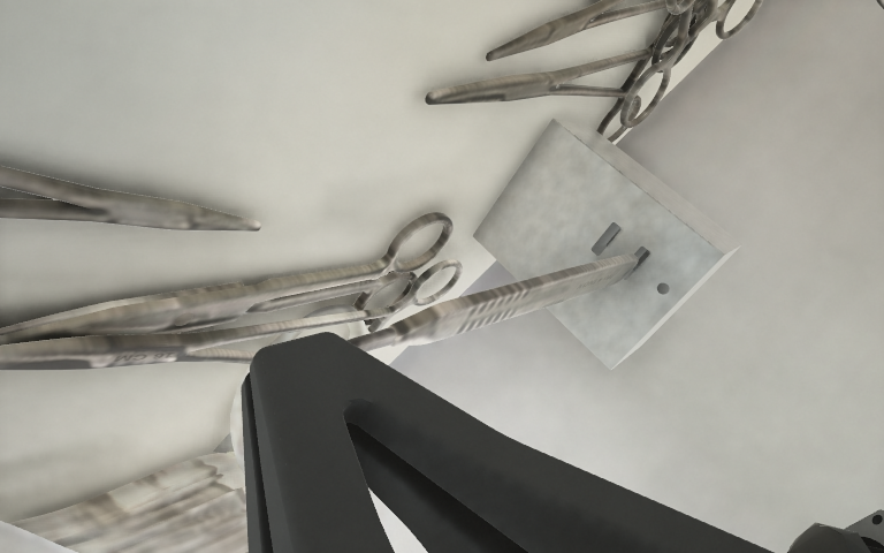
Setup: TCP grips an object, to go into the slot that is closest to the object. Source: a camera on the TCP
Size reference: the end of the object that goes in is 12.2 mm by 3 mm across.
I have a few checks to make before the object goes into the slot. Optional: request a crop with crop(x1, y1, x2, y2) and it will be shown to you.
crop(550, 220, 680, 350)
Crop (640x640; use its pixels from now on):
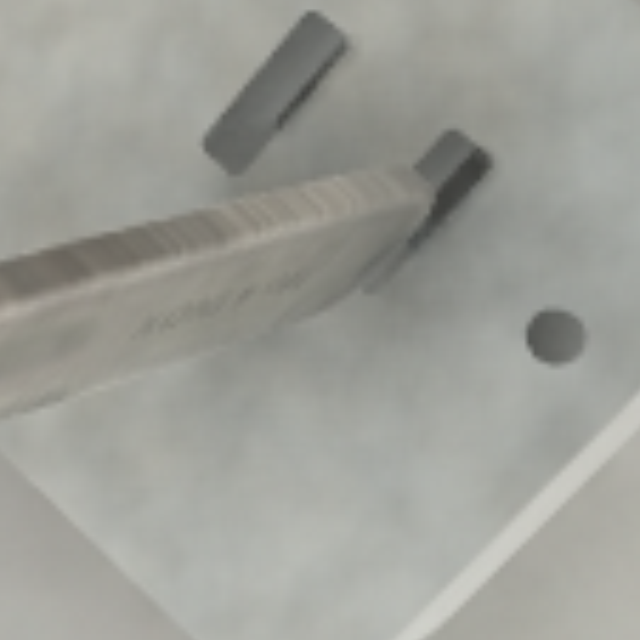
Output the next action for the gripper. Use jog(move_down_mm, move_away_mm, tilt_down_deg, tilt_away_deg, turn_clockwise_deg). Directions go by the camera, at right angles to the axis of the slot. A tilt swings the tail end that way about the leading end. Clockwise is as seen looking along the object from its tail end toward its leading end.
jog(-0.6, 0.5, 2, -5, 0)
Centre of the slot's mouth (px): (411, 212)
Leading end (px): (389, 230)
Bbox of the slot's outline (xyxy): [329, 123, 496, 299]
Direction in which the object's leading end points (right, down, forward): [0.66, -0.13, 0.74]
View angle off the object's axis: 23°
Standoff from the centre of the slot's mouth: 0.7 cm
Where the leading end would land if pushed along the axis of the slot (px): (421, 218)
